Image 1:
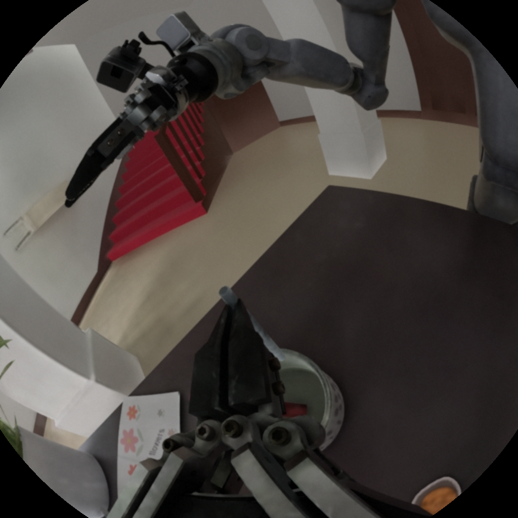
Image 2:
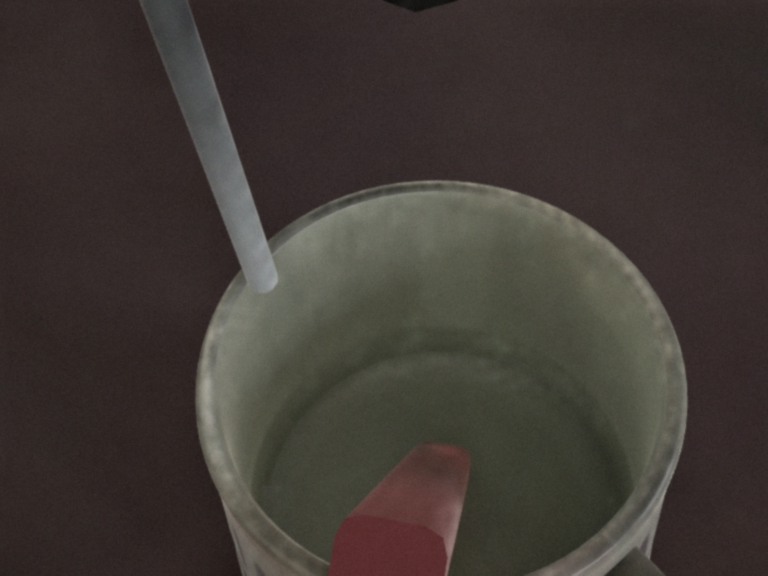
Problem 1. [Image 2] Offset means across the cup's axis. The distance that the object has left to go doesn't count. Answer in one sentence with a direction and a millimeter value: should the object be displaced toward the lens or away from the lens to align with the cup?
It should be displaced 22.9 mm toward the lens.
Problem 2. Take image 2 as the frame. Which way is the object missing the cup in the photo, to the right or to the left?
It's missing it to the left.
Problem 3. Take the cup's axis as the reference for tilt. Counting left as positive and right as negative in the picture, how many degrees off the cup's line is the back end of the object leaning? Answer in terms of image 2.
2°
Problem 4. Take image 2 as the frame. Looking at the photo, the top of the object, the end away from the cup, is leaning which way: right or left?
left
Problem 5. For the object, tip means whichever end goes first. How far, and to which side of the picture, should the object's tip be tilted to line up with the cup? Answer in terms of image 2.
2° to the left
